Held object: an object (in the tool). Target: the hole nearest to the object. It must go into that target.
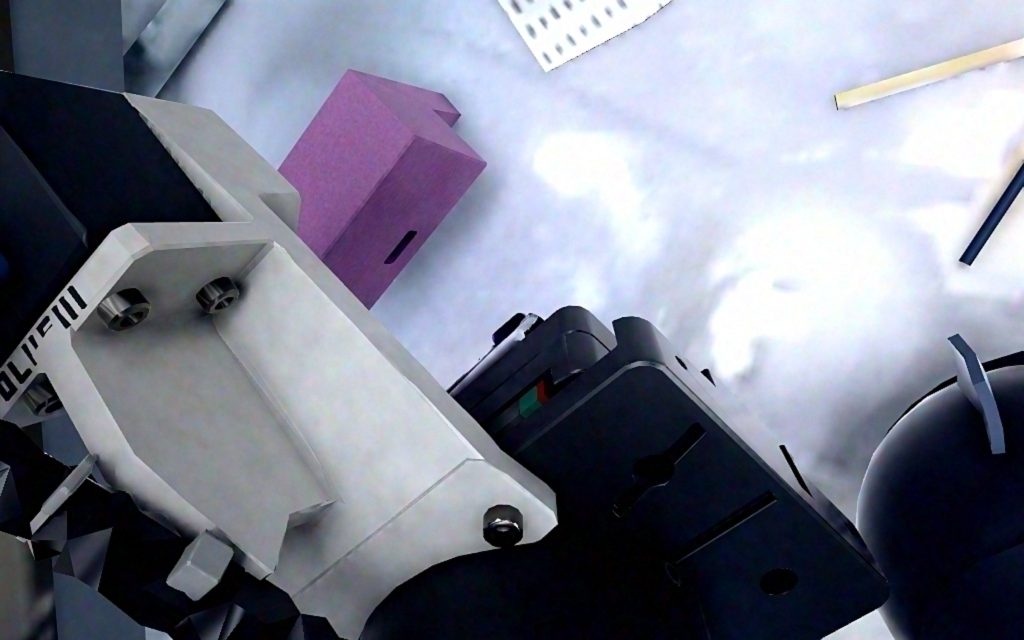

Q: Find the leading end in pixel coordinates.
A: (506, 323)

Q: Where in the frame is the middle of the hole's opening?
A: (400, 247)

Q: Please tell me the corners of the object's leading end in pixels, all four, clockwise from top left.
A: (488, 336), (519, 309), (525, 310), (494, 336)

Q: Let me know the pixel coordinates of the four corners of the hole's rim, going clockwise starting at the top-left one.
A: (409, 230), (418, 231), (392, 264), (382, 263)

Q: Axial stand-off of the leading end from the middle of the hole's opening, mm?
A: 44.7 mm

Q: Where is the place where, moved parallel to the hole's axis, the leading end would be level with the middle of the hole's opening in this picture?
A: (410, 222)

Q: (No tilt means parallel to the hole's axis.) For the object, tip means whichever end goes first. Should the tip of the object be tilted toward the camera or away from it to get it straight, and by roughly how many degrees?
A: Toward the camera, 4.4°

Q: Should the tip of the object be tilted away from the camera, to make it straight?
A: No

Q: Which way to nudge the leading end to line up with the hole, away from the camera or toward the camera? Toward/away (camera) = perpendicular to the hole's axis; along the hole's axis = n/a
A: away

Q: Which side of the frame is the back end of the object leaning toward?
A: Left

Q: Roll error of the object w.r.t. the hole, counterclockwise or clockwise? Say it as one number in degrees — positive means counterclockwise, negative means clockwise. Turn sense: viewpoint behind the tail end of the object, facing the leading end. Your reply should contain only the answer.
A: -0.8

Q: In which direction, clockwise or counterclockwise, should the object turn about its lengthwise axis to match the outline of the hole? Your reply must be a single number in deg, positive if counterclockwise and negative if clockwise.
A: 0.8
